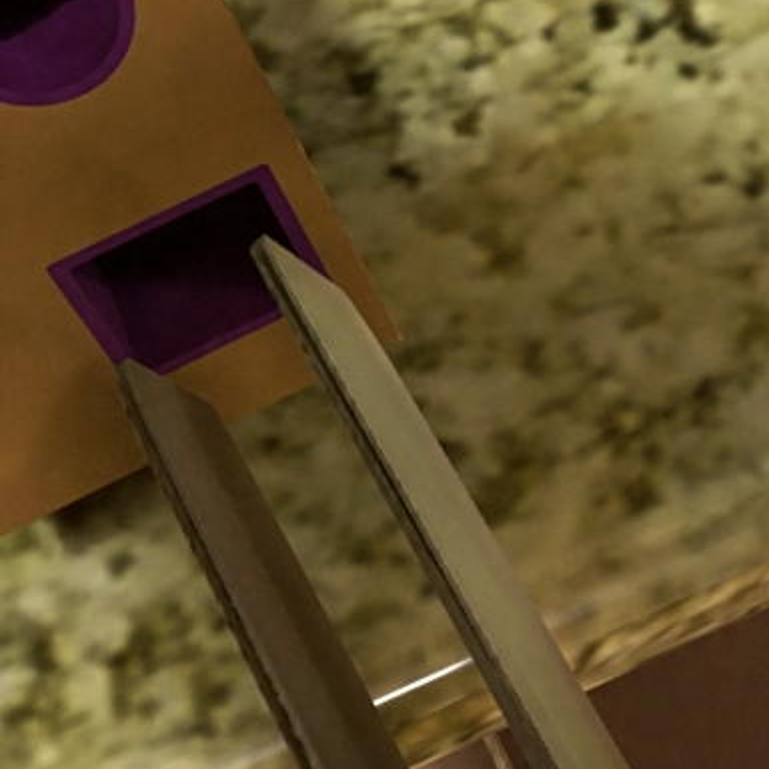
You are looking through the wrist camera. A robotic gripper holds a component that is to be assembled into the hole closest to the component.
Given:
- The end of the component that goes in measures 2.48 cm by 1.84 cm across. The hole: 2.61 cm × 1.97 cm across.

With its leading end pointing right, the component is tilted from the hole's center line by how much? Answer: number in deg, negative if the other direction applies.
-4
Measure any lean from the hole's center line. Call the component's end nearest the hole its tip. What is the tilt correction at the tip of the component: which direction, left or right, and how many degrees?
Right, 4°
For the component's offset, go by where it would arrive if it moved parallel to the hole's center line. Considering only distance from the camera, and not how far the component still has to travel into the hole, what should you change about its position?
Move it farther from the camera
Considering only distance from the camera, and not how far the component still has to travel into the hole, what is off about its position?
It is too close to the camera
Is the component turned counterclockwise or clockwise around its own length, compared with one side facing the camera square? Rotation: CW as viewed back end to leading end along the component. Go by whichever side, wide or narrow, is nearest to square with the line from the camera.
Counterclockwise
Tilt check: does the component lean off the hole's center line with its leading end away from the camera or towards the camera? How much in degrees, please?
7 degrees towards
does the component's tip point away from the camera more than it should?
no
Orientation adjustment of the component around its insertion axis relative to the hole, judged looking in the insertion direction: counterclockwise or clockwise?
clockwise
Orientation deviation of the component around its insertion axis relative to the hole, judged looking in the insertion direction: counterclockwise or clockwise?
counterclockwise
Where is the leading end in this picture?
(230, 329)
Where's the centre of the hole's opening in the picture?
(197, 279)
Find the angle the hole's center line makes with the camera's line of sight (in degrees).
36
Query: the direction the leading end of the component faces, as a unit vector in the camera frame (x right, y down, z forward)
[-0.50, -0.72, 0.48]
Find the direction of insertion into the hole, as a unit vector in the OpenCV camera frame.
[-0.44, -0.67, 0.60]
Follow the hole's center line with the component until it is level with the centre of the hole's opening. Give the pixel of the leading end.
(182, 219)
